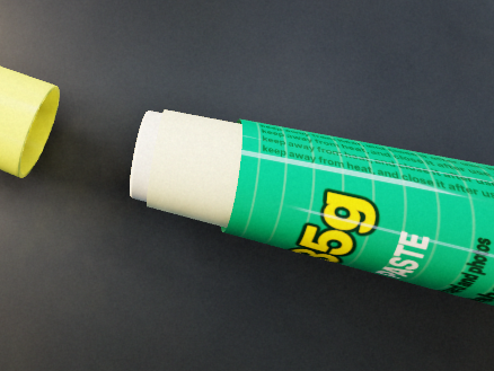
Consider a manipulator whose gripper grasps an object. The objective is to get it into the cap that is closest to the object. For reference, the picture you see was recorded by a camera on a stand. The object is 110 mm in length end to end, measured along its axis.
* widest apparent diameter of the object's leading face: 89 px
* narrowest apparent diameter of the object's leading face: 10 px
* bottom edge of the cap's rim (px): (24, 174)
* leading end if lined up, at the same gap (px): (133, 166)
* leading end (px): (139, 153)
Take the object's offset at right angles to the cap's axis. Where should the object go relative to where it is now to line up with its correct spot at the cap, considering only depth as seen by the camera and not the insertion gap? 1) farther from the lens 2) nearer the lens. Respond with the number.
1
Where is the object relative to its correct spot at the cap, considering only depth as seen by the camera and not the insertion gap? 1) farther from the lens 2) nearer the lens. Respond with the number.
2
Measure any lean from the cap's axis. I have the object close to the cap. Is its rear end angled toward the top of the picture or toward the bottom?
Top
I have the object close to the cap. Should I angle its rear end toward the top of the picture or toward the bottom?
Bottom
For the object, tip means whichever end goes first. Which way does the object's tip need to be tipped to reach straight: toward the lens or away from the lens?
Toward the lens, by 9°.
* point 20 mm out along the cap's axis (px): (100, 154)
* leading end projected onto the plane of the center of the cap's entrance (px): (41, 116)
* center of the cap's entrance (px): (40, 131)
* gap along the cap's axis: 30.4 mm
